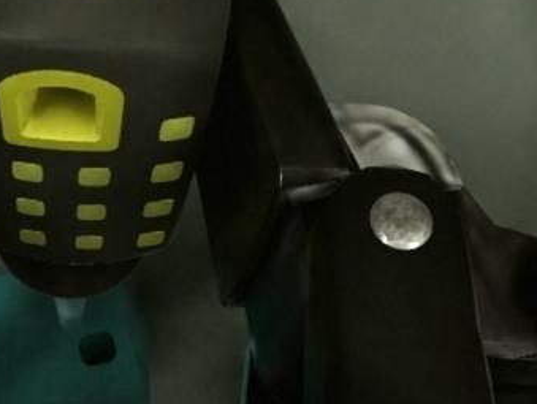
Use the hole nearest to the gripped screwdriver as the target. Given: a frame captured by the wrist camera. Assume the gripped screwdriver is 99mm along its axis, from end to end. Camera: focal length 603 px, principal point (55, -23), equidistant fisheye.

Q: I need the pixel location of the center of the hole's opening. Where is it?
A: (97, 348)

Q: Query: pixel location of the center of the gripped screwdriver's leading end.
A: (69, 323)

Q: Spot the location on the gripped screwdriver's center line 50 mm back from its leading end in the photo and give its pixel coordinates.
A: (71, 201)

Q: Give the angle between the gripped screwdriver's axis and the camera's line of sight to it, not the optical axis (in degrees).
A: 21 deg

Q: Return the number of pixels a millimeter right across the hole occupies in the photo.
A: 4.7

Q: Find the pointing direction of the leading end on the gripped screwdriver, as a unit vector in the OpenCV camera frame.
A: [0.01, 0.80, 0.60]

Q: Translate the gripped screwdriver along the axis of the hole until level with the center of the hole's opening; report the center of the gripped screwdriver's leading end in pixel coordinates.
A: (74, 334)

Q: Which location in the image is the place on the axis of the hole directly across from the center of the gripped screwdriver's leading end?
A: (93, 337)

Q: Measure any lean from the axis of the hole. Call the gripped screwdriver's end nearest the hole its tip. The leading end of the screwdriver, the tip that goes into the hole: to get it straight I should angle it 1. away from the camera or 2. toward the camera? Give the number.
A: 2

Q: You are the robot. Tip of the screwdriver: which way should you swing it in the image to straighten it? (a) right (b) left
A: a

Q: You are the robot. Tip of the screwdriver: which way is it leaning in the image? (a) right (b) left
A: b

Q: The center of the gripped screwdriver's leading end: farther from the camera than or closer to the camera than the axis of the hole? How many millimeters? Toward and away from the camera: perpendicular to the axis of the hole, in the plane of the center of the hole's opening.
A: Farther, 5.2 mm

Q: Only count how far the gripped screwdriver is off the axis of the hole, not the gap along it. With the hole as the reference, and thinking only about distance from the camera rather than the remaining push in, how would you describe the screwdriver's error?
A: Further from the camera than the target

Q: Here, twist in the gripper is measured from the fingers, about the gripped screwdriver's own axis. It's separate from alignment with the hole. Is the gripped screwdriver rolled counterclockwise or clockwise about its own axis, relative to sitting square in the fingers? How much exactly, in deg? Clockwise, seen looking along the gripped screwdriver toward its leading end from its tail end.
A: Counterclockwise, 5 deg
